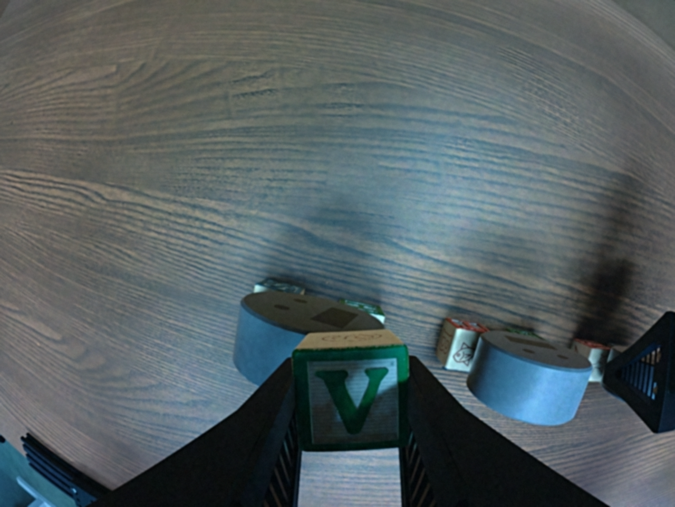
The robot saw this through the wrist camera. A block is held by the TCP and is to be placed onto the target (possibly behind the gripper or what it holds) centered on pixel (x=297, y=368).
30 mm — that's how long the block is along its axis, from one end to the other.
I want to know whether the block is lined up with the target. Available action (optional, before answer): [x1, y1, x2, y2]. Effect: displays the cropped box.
[200, 200, 480, 480]
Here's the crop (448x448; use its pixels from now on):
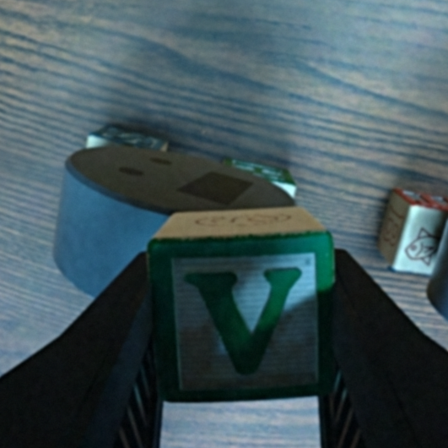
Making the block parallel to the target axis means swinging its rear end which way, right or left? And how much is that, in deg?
Right, 1.7°
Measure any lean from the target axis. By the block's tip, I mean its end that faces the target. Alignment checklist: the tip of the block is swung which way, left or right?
right
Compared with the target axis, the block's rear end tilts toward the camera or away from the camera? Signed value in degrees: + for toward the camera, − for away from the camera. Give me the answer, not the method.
8.8
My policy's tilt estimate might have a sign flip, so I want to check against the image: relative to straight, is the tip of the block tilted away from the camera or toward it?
The tip is tilted away from the camera.
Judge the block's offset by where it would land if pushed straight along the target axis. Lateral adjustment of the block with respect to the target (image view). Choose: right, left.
Left
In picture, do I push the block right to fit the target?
No
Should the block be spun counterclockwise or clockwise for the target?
Clockwise
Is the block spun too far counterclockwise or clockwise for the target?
Counterclockwise
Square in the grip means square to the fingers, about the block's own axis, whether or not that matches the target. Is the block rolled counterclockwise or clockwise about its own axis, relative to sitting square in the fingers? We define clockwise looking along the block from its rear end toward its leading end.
Counterclockwise
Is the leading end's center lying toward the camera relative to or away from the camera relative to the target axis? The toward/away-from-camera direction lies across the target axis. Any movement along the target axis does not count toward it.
Toward
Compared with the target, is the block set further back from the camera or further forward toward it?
Further forward
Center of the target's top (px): (156, 269)
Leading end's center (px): (241, 276)
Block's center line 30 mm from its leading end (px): (243, 324)
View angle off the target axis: 24.8°
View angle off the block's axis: 15.1°
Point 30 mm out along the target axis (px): (135, 325)
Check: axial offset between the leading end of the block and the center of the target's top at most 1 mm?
No
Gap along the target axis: 19.8 mm
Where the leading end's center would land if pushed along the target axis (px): (240, 244)
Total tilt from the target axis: 9.0°
